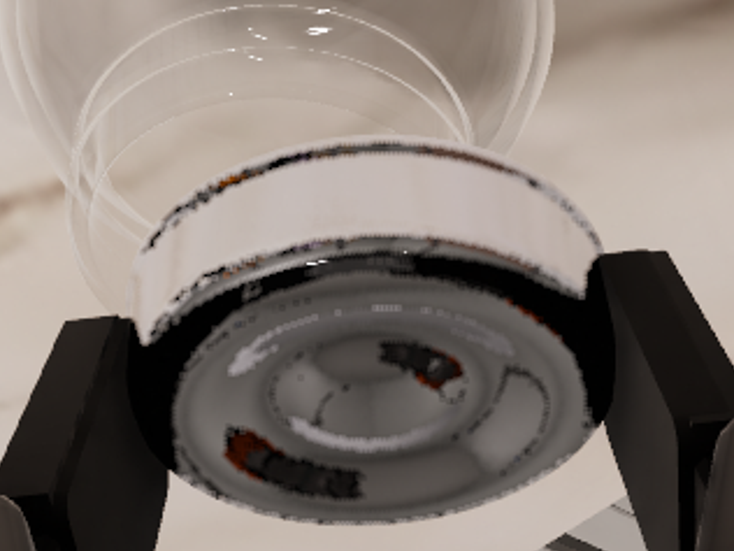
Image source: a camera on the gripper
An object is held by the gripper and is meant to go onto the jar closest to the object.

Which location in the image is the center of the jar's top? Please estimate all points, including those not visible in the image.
(273, 249)
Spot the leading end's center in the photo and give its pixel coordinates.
(366, 305)
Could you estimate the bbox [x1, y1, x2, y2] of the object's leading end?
[126, 131, 605, 435]
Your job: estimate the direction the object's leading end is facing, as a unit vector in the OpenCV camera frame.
[-0.04, -0.79, 0.61]
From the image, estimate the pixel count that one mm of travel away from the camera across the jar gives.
6.1
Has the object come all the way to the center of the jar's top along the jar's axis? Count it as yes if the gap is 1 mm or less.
no
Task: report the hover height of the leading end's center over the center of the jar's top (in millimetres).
9.7
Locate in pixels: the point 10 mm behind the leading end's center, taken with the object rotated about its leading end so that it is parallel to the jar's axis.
(370, 376)
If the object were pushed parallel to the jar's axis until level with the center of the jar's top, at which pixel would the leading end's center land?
(363, 243)
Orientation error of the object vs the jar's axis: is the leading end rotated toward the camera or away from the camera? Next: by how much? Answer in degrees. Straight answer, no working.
4 degrees toward
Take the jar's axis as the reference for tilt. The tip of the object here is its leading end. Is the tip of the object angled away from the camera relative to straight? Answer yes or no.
no
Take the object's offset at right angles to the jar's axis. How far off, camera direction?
0.8 mm too close to the camera.
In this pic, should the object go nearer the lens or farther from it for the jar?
Farther
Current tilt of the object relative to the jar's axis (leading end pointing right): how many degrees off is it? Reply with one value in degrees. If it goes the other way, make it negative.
-1
